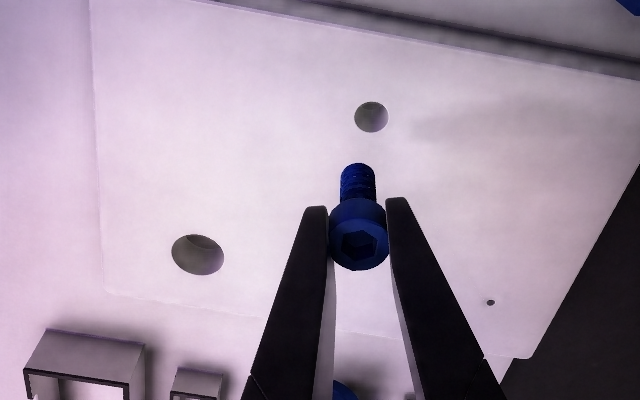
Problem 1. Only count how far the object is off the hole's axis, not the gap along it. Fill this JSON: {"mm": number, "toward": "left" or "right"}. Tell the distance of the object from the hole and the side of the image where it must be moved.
{"mm": 4, "toward": "right"}
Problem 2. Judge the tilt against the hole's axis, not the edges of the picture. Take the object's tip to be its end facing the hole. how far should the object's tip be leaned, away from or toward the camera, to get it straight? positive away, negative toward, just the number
-4°
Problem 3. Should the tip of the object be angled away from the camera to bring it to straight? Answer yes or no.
no
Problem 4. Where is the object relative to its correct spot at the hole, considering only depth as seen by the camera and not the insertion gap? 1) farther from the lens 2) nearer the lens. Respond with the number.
1
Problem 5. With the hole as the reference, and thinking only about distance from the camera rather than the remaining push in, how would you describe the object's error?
Further from the camera than the target
